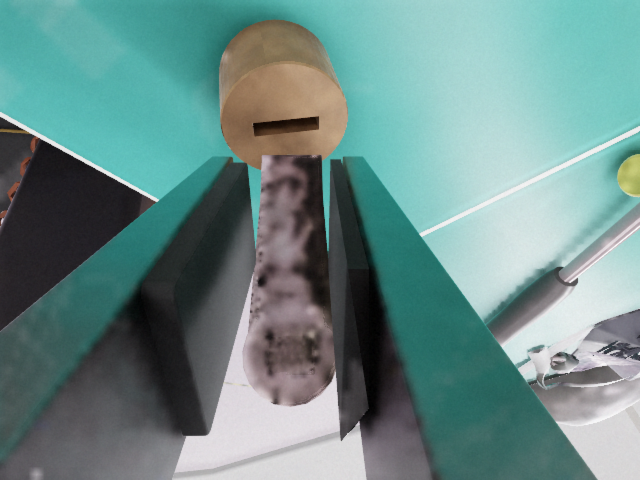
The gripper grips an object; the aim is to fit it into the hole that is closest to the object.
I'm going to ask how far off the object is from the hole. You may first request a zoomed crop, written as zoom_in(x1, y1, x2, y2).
zoom_in(150, 70, 480, 400)
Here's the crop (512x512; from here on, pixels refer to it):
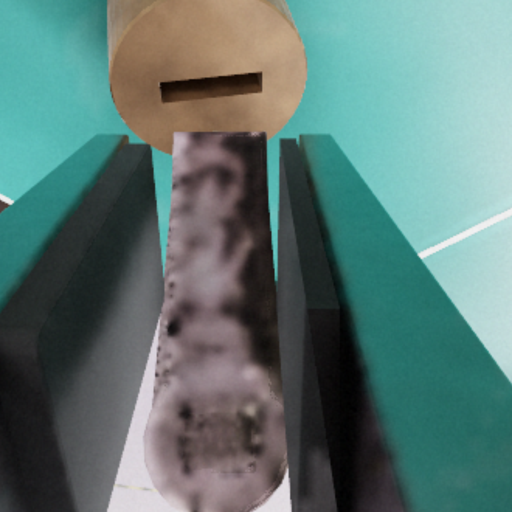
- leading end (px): [220, 135]
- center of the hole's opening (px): [211, 87]
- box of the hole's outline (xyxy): [158, 71, 262, 103]
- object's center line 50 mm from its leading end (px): [218, 471]
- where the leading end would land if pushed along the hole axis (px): [216, 114]
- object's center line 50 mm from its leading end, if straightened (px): [285, 449]

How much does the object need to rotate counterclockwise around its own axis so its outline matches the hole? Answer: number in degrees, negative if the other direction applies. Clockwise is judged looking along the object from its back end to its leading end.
-2

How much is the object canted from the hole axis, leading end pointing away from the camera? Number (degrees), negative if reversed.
-19

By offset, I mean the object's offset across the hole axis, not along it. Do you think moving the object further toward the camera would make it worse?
No

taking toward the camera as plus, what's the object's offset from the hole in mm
-5.2 mm

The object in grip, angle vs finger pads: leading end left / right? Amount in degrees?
0°

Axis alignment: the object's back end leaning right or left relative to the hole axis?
left
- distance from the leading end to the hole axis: 5.2 mm
